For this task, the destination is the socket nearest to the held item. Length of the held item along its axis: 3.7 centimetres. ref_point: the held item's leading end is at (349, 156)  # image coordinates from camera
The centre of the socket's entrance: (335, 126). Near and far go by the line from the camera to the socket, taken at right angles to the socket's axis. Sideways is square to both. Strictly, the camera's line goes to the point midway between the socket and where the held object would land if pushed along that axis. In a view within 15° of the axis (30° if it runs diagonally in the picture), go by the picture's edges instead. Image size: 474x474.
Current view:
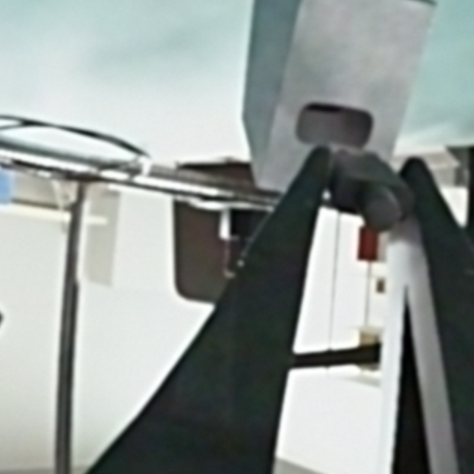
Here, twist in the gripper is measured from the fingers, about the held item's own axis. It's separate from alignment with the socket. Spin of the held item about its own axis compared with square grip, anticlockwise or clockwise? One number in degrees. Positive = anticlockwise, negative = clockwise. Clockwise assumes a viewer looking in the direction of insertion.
-1.4
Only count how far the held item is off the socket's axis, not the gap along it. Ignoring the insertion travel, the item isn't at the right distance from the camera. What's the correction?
Bring it closer to the camera.
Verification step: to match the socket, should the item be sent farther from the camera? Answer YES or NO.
NO
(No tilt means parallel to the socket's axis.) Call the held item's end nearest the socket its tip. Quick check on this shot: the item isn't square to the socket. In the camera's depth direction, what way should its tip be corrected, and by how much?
Toward the camera, 12.6°
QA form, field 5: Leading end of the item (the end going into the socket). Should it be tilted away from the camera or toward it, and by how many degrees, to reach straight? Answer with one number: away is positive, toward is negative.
-12.6°
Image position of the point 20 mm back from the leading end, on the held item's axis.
(364, 184)
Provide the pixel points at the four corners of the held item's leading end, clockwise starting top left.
(324, 141), (378, 152), (373, 171), (319, 161)
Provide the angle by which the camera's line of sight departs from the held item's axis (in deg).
17.3
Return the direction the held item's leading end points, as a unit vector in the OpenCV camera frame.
[-0.11, -0.21, 0.97]
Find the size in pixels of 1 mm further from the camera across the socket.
4.1
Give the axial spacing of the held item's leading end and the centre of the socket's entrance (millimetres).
4
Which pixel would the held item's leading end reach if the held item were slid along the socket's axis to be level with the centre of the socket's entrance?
(344, 149)
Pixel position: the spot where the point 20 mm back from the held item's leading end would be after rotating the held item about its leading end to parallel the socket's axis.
(375, 202)
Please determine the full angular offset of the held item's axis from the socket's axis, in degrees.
12.6
